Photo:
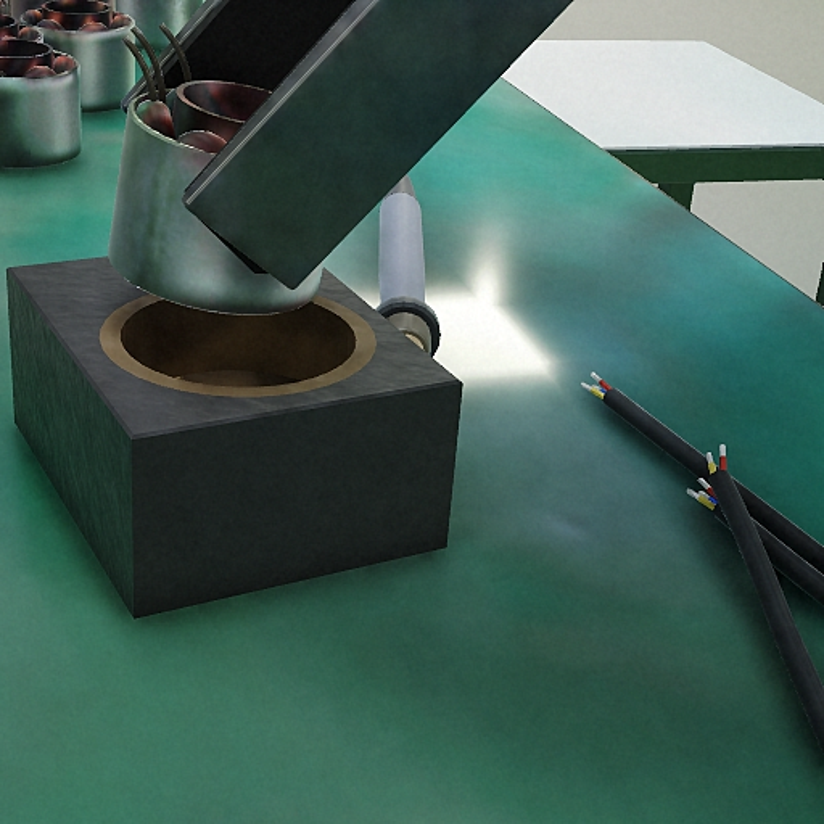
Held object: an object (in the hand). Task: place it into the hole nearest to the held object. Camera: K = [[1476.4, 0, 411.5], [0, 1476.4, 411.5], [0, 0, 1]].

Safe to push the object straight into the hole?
Not yet. Swing the object's back end 8° to the left, pivoting on its bottom. Shift the object 0.56 cm to the right and 0.95 cm nearer to the camera. Then guide it straight in.
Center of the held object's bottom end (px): (214, 269)
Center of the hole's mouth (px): (239, 335)
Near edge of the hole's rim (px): (239, 387)
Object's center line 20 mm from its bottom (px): (229, 181)
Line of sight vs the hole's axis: 66°
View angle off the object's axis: 67°
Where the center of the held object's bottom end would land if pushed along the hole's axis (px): (213, 316)
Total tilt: 9°
